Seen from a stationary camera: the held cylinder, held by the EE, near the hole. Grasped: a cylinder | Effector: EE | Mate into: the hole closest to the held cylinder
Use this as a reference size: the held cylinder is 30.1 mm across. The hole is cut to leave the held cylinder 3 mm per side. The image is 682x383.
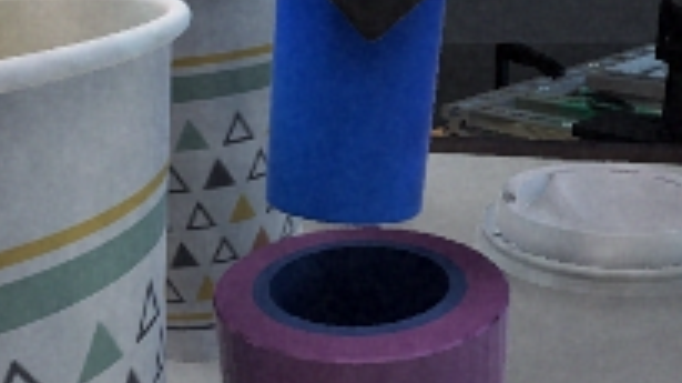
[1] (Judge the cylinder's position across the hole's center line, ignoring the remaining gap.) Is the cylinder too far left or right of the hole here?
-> left
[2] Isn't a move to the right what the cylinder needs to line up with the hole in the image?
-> Yes
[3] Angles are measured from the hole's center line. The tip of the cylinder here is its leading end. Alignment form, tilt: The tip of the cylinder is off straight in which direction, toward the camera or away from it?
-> The tip is off straight by 5.8° toward the camera.
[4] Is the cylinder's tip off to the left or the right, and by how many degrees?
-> The left, 7.1°
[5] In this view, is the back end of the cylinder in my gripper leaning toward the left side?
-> No
